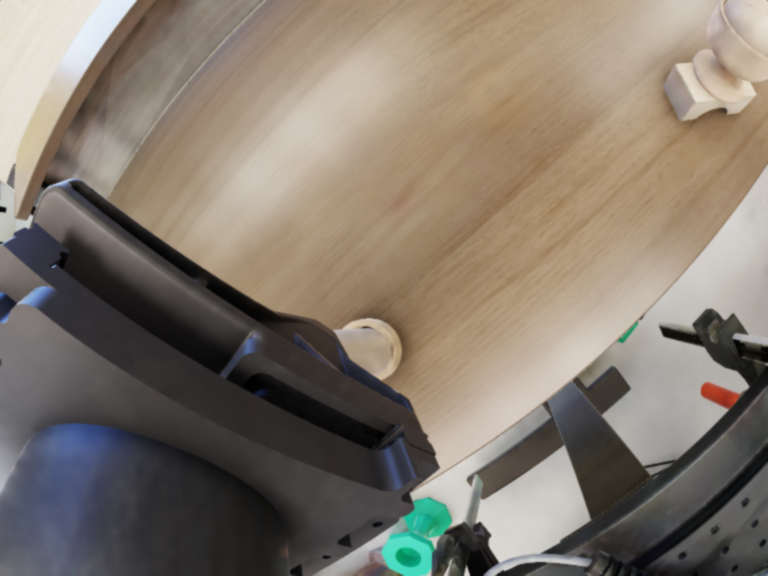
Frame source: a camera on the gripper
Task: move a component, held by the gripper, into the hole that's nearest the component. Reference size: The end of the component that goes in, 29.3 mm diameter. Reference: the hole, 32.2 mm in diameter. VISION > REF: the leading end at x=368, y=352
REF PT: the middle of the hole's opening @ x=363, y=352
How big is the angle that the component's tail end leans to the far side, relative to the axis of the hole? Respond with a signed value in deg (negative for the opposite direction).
-1
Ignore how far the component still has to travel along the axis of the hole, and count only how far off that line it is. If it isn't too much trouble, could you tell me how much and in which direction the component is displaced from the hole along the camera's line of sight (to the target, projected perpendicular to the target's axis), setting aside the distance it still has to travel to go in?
3.5 mm toward the camera
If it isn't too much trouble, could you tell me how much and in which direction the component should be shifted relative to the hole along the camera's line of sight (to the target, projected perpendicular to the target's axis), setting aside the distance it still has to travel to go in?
3.5 mm away from the camera
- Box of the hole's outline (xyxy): [339, 326, 388, 378]
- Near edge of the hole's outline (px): x=387, y=345
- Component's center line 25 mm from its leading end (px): x=351, y=355
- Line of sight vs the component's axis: 22 degrees
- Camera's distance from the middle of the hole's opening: 22.7 cm
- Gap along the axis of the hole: 0.5 mm
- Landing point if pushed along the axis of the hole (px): x=368, y=352
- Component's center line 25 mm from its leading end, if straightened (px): x=351, y=357
